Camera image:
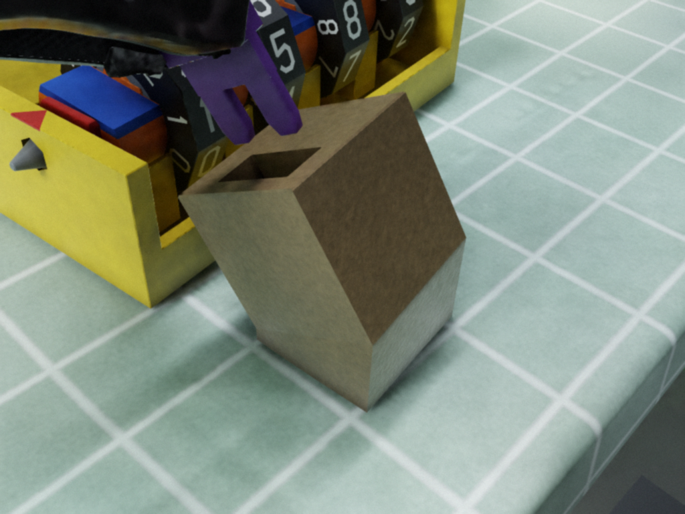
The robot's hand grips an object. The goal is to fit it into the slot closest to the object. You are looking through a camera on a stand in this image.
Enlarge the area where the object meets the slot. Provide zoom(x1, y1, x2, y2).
zoom(170, 10, 370, 210)
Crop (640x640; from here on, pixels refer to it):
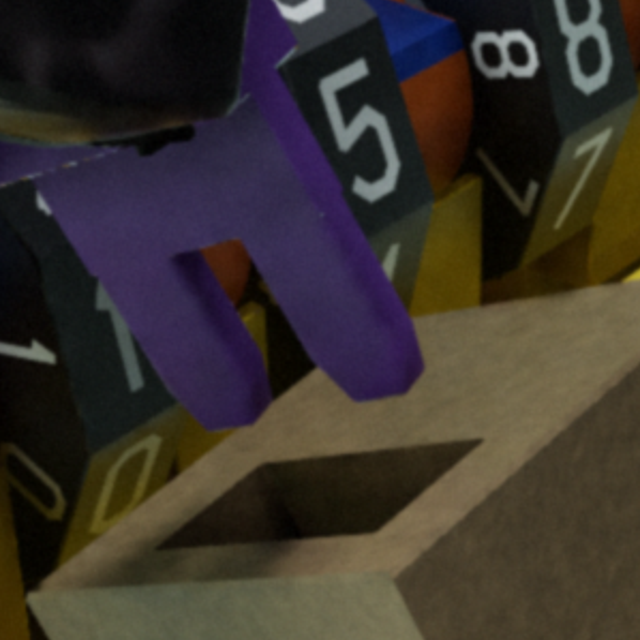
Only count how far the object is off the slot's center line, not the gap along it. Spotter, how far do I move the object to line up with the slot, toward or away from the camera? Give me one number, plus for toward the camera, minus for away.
+5.3 mm
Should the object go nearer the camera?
Yes
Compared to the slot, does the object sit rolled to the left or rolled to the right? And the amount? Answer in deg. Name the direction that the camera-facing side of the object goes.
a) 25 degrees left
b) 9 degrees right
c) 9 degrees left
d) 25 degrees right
b
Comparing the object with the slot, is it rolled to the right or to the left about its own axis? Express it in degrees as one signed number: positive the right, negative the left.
9
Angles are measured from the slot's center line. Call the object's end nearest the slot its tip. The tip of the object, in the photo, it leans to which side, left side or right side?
right
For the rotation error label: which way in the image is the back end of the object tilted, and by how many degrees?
Left, 3°
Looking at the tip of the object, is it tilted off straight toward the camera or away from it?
Away
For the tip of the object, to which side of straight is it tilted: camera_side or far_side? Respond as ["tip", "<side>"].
["tip", "far_side"]
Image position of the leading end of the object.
x=315, y=405
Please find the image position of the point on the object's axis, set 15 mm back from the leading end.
x=223, y=251
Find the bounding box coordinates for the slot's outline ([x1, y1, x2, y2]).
[151, 437, 487, 550]
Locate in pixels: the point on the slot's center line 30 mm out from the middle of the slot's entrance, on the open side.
x=137, y=160
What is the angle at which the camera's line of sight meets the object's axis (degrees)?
70 degrees
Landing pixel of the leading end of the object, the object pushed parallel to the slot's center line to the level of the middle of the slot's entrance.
x=343, y=459
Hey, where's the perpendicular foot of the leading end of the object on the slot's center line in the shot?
x=285, y=440
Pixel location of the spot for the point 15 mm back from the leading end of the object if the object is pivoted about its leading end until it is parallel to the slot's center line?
x=231, y=242
